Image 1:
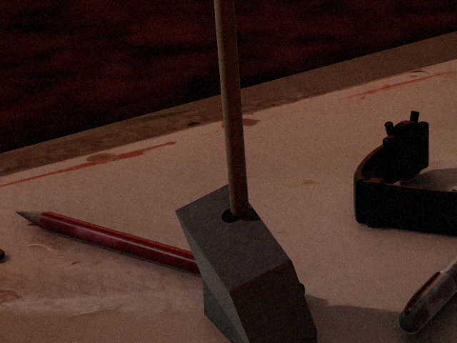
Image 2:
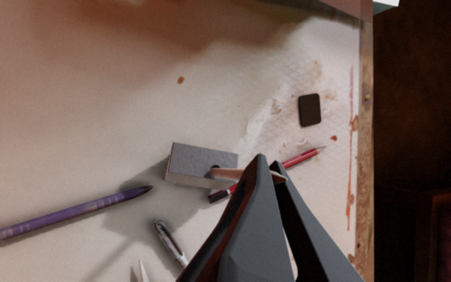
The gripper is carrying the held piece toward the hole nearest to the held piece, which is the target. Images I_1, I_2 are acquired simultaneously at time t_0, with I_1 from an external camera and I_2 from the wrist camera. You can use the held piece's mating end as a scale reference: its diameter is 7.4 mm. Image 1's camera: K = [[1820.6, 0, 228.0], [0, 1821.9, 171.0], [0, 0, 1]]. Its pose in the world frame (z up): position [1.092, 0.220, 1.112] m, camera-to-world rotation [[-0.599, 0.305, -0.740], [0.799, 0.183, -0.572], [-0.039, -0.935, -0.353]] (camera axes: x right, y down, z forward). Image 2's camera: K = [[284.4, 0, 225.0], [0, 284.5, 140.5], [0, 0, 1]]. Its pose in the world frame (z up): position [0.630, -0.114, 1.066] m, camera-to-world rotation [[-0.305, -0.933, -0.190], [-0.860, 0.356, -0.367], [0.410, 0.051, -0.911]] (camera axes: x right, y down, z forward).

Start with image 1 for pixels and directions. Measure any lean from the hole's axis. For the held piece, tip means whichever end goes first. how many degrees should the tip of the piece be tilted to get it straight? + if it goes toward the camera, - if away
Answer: -4.7°
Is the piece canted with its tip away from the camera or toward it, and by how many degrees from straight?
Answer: Tip toward the camera, 4.7°
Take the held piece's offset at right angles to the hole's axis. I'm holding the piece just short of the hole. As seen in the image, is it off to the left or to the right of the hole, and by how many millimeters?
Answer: To the right, 3.2 mm
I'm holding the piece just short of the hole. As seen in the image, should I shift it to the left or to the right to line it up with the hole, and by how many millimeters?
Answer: To the left, 3.2 mm
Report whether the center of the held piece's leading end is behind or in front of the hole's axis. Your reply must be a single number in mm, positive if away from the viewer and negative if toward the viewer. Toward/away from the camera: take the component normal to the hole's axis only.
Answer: -1.7
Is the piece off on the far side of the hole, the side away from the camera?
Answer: No
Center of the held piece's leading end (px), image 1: (240, 212)
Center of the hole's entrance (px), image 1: (232, 215)
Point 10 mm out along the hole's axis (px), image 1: (225, 196)
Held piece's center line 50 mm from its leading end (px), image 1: (231, 103)
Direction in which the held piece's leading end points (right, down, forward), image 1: [0.07, 0.84, 0.54]
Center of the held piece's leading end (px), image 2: (213, 172)
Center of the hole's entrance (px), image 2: (215, 169)
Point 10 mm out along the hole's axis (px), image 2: (218, 166)
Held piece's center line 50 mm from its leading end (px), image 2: (229, 173)
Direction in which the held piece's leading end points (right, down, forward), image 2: [-0.26, 0.08, 0.96]
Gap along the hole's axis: 1.2 mm
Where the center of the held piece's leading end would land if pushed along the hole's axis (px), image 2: (212, 172)
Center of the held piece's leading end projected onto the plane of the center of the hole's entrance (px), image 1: (240, 214)
